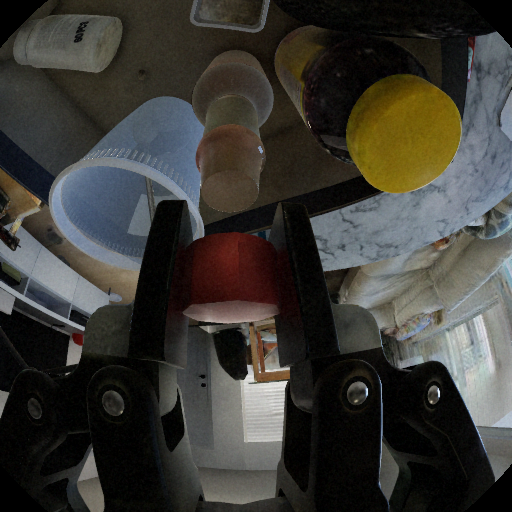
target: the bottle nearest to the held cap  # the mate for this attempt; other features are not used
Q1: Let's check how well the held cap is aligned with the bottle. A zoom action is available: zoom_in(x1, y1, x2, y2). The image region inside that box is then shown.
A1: zoom_in(90, 120, 340, 370)
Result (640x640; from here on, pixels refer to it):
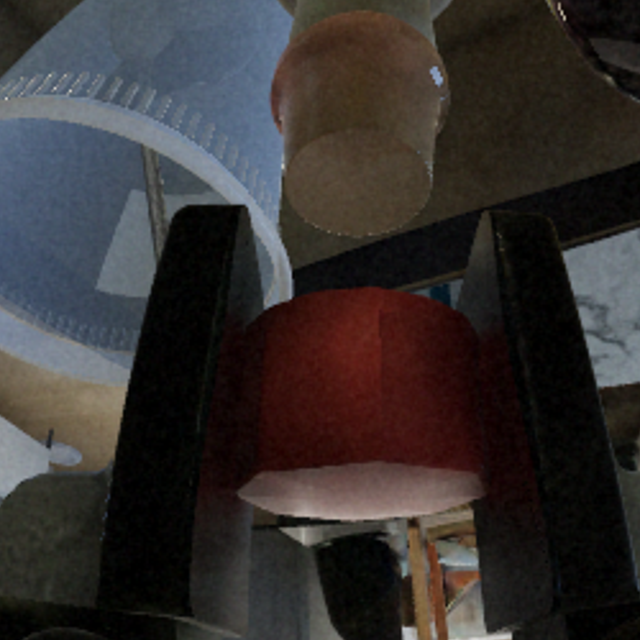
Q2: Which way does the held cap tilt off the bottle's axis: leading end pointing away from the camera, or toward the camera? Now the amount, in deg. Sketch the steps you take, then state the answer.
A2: Leading end at (359, 354)
10 mm back along its center line: (361, 449)
If it were straight, that would be at (360, 446)
The difference has a component of 3.4 px away from the camera
At about 4.05 px/mm, that's 3.4 / 4.05 = 0.8 mm
Its tail end leans asin(0.8 / 10) = 5° that way, so its leading end points toward the camera
=> Toward, 5°
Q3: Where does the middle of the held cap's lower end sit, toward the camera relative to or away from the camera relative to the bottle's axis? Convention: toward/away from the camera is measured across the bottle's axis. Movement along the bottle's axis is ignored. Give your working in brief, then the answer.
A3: Leading end at (359, 354), bottle at (357, 187)
Gap along the axis ≈ 22.7 mm
Pushed straight on, it lands at (360, 197)
Its miss has a component of 10.7 px away from the camera
Scale that way ≈ 5.91 px/mm
Offset = 10.7 / 5.91 = 1.8 mm
=> Away
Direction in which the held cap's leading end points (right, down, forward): [-0.06, -0.89, 0.45]
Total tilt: 5°
